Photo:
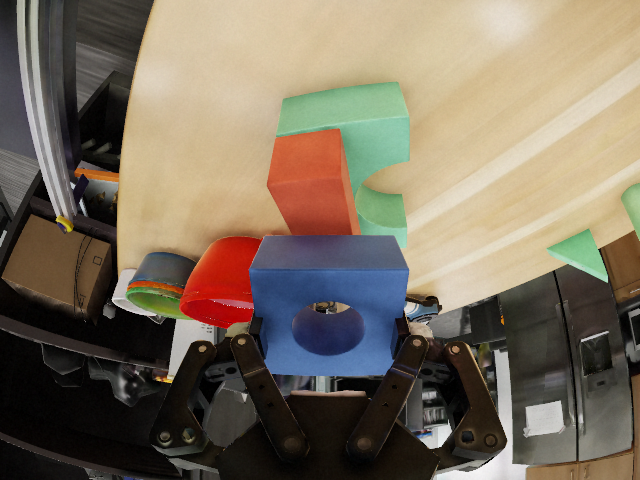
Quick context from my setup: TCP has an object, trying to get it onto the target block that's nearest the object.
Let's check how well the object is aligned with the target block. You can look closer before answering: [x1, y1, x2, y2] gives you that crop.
[180, 90, 470, 380]
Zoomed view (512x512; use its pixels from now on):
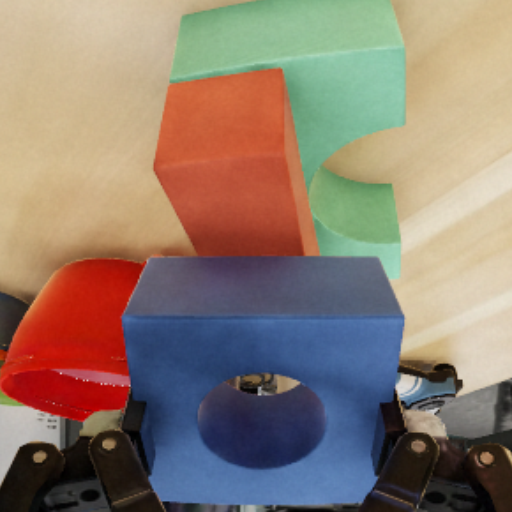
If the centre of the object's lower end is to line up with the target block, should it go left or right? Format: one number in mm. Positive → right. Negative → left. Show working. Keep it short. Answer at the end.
Leading end at (264, 352), target block at (265, 290)
Gap along the axis ≈ 27.7 mm
Pushed straight on, it lands at (264, 283)
Its miss has a component of 1.4 px left
Scale that way ≈ 2.64 px/mm
Offset = 1.4 / 2.64 = 0.5 mm
Answer: 0.5
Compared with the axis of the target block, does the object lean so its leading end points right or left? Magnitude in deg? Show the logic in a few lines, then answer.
Leading end at (264, 352)
30 mm back along its center line: (263, 408)
If it were straight, that would be at (263, 436)
The difference has a component of 0.1 px right
At about 3.14 px/mm, that's 0.1 / 3.14 = 0.0 mm
Its back end leans asin(0.0 / 30) = 0° that way
Answer: 0°
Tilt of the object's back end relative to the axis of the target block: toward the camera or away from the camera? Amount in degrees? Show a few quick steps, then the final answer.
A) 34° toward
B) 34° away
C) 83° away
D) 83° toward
If it were straight, the object would be seen about 69° from end-on
It's seen about 35° from end-on
Its back end leans 69 - 35 = 34° toward the camera, so its leading end points away from the camera
Answer: A
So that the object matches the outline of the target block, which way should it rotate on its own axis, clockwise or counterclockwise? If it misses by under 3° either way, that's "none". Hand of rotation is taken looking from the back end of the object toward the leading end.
counterclockwise
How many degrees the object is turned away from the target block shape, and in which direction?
11° clockwise
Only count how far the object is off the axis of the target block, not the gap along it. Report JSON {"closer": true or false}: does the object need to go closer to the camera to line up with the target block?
{"closer": false}
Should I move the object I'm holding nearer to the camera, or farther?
I should move it farther.
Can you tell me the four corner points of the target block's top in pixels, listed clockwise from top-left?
(148, 172), (283, 153), (330, 355), (256, 360)
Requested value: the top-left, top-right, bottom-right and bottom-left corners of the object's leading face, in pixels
(146, 255), (380, 254), (360, 429), (168, 429)
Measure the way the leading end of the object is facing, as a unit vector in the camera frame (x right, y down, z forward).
[0.03, -0.43, 0.90]
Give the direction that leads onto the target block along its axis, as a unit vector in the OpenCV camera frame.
[0.02, -0.86, 0.50]
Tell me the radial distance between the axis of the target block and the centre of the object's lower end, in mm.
5.4 mm
